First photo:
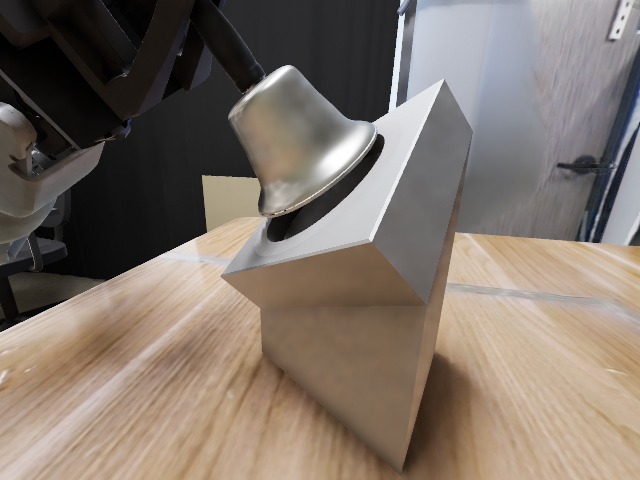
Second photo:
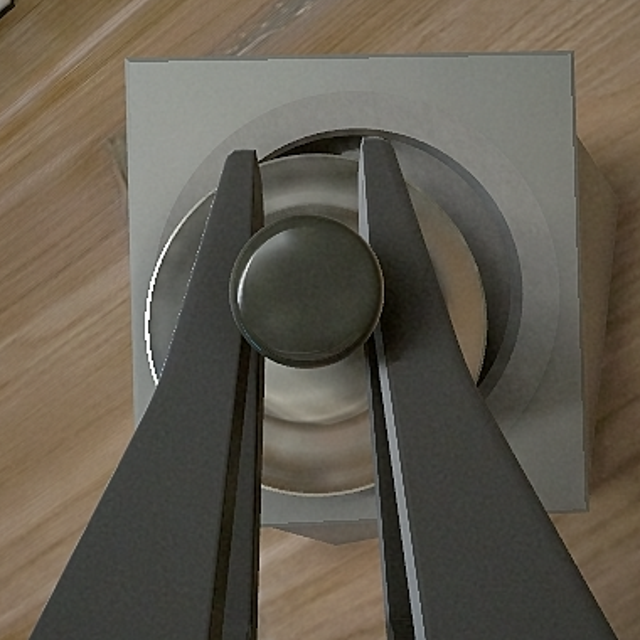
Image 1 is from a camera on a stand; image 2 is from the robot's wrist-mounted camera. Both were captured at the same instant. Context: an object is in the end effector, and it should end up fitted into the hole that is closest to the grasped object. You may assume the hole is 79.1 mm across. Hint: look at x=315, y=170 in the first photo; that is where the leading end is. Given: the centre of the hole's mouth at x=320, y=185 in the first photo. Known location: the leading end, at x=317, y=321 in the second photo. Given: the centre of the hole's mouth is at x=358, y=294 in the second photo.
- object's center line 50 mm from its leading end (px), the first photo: x=255, y=86
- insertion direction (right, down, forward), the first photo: [0.64, 0.66, 0.39]
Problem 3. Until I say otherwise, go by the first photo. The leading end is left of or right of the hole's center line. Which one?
right
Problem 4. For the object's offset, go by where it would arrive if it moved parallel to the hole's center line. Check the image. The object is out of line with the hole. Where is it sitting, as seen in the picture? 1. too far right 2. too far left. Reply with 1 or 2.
1
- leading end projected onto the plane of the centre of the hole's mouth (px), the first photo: x=321, y=177
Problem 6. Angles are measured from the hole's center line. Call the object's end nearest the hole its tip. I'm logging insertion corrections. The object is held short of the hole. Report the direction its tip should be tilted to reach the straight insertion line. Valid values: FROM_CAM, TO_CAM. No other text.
TO_CAM
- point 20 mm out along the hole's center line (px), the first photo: x=295, y=156
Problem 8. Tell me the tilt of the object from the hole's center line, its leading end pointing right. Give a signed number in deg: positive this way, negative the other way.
-5
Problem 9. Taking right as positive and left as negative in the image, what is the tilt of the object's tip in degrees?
-5°
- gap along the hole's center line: 5.6 mm
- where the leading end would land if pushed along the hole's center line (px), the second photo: x=317, y=319
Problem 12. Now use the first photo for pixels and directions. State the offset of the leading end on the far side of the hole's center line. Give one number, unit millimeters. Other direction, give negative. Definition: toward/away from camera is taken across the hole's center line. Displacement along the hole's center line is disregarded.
+11.1
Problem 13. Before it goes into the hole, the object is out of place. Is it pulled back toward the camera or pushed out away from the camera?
Pushed out
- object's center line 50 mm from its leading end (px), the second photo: x=314, y=315
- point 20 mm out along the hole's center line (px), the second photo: x=364, y=298
